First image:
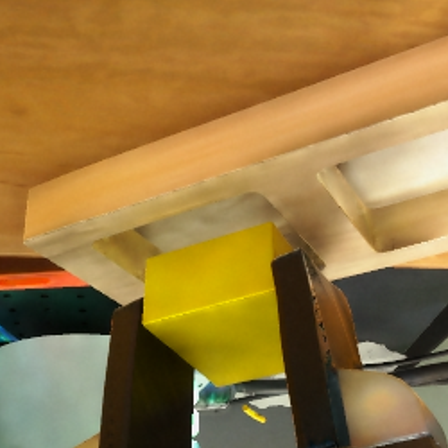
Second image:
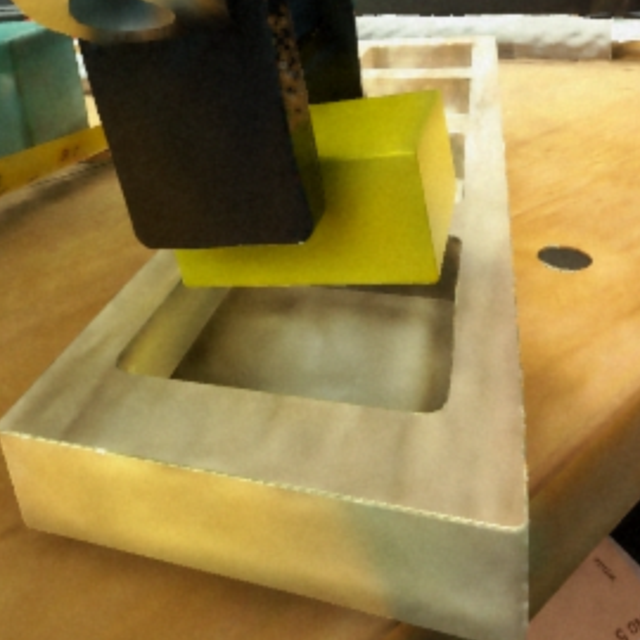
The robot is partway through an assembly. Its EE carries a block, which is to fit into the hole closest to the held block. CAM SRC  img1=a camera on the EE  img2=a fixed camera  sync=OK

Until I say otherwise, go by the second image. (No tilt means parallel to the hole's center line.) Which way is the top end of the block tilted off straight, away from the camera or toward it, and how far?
Away from the camera, 4 degrees

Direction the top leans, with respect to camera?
Away from the camera.

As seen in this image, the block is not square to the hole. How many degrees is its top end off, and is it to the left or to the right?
7 degrees, to the left

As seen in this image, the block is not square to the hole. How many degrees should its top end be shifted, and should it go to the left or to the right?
7 degrees, to the right

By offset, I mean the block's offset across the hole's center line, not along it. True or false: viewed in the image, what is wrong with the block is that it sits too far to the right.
True

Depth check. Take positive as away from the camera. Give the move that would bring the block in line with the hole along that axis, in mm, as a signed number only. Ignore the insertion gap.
-5

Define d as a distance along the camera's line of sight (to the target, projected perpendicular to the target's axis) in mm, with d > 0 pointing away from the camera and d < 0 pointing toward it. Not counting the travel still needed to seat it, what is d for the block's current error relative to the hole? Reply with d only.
5

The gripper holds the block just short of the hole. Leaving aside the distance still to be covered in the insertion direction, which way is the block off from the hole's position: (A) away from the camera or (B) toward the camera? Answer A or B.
A
